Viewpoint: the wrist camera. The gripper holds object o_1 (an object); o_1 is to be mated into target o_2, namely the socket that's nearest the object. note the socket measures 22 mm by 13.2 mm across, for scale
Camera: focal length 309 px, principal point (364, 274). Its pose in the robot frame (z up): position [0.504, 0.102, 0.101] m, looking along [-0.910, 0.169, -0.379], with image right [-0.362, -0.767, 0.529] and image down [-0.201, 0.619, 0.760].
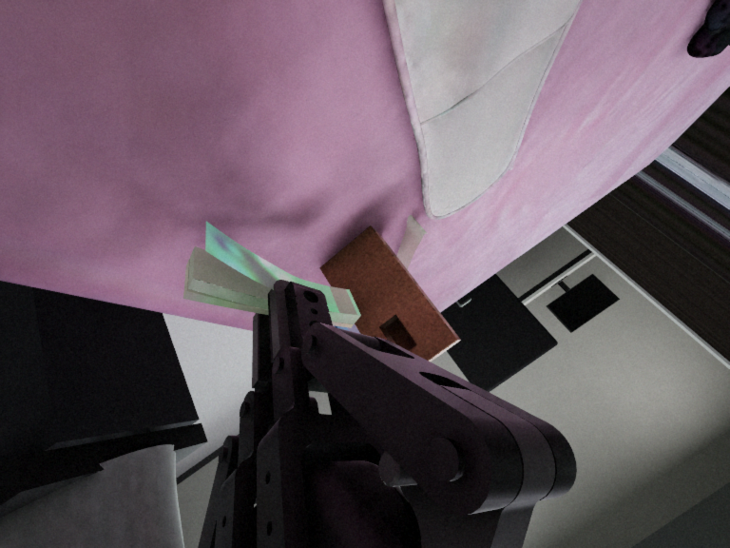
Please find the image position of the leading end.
(350, 308)
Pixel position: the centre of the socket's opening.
(397, 335)
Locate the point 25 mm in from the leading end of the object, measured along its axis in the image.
(308, 298)
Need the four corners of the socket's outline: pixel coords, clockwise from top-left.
(378, 327), (395, 314), (417, 344), (399, 357)
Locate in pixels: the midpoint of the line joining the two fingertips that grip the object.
(288, 313)
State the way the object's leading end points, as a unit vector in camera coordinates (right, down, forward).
[0.75, 0.25, 0.61]
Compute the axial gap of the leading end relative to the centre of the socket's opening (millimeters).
36.0
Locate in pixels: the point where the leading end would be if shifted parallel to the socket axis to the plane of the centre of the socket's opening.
(373, 314)
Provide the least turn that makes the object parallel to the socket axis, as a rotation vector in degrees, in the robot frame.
[0, -21, -19]
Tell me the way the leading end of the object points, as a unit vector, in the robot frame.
[-0.88, -0.31, 0.36]
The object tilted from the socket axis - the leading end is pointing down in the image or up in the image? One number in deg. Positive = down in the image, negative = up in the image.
1.7
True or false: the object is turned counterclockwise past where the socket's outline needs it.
True
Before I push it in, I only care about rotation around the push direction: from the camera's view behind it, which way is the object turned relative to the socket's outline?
Counterclockwise
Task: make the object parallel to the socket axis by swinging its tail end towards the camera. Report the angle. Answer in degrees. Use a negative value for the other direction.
28.3
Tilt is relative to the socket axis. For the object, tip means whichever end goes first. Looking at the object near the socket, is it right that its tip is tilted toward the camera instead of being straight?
Yes
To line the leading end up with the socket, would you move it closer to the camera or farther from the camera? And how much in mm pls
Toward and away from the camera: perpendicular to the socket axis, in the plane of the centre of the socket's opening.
17.5 mm closer
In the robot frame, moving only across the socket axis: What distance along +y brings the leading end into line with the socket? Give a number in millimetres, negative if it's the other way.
-5.0
